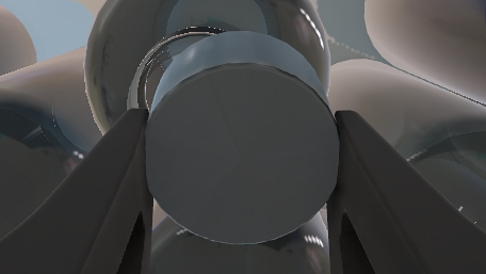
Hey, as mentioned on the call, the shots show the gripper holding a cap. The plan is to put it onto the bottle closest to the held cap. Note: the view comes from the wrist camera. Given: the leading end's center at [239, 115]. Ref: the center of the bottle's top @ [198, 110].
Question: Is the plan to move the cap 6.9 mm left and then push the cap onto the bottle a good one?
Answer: Not yet. Swing the cap's rear end 11.7° up in the image, pivoting on its leading end. Then make that move, and slide it straight on.
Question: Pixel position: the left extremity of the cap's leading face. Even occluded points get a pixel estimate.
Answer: [152, 115]
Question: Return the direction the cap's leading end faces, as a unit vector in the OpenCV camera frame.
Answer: [0.01, -0.41, 0.91]
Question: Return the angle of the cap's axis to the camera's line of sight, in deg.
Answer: 21.7°
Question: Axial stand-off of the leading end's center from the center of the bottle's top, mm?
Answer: Can't tell exactly when looking along the axis: about 2 to 15 mm. A side view would settle it.
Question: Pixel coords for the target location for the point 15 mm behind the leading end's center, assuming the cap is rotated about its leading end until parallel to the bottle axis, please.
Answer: [241, 134]
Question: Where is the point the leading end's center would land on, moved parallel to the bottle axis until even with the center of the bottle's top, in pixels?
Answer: [238, 109]
